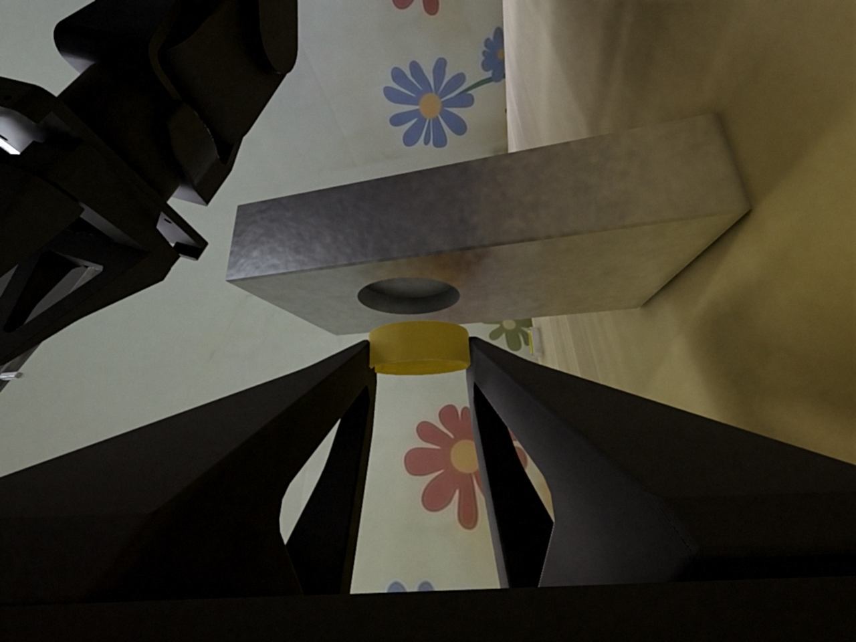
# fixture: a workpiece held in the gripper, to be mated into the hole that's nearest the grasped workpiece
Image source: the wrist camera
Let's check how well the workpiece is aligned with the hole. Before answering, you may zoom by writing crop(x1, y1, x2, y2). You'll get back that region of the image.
crop(280, 180, 510, 410)
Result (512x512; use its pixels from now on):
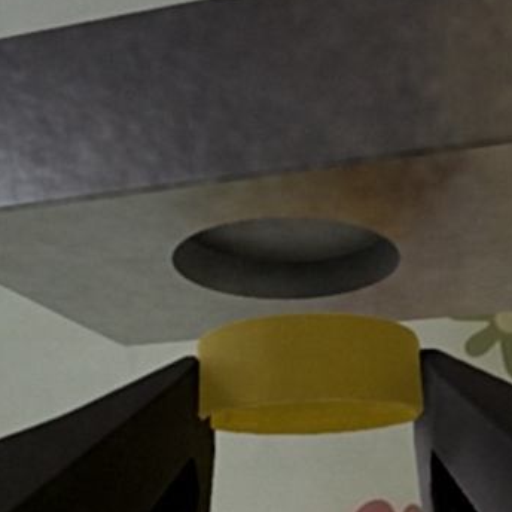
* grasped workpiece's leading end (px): (307, 342)
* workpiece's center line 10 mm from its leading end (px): (310, 417)
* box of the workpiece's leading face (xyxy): [194, 309, 419, 366]
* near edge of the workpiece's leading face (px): (308, 309)
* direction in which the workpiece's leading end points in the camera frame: [-0.04, -0.96, 0.29]
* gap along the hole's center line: 10 mm
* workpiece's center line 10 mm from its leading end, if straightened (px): (309, 417)
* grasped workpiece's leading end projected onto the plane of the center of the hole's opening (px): (306, 268)
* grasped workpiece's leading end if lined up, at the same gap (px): (287, 338)

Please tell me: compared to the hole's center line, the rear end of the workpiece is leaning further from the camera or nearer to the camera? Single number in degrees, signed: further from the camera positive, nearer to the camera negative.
0.3

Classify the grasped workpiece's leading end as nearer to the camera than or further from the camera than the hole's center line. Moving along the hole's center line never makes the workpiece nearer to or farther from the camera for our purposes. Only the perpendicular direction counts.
further

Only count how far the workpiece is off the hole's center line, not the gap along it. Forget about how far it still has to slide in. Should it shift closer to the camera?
Yes

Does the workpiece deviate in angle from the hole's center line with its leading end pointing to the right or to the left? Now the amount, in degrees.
left, 0.8°
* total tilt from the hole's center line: 0.8°
